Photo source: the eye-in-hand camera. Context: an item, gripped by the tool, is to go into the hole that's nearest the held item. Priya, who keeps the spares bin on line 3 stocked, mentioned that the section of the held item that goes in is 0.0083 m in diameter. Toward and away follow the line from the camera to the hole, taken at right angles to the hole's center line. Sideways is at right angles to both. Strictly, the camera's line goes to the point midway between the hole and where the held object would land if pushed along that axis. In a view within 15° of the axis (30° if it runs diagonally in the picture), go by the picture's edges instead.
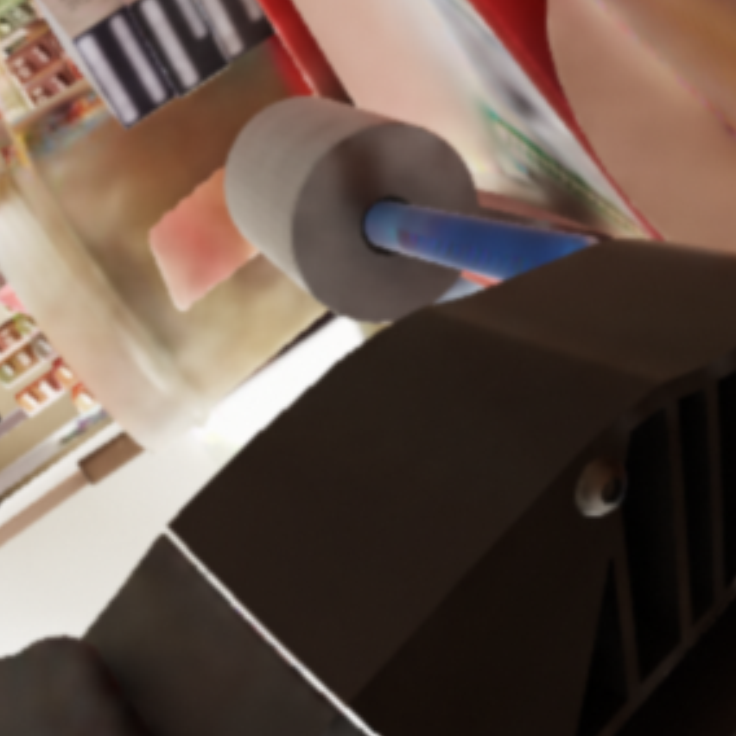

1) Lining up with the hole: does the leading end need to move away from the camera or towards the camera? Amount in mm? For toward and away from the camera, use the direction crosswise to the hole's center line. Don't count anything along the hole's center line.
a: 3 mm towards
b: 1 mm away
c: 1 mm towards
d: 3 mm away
d
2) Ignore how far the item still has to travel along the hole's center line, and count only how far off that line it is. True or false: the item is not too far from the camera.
True
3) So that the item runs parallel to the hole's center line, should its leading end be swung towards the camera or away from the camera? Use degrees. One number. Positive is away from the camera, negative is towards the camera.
4
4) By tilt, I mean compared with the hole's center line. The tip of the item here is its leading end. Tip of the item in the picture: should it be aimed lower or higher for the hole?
higher
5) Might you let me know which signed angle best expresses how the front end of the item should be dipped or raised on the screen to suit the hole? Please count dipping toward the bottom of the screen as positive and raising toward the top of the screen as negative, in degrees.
-8°
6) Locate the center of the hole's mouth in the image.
(389,225)
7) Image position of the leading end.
(377,222)
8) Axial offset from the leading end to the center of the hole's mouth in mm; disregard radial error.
1 mm
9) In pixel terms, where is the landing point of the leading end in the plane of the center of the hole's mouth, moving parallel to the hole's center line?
(375,221)
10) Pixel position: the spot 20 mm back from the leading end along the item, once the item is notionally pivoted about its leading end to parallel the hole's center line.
(427,249)
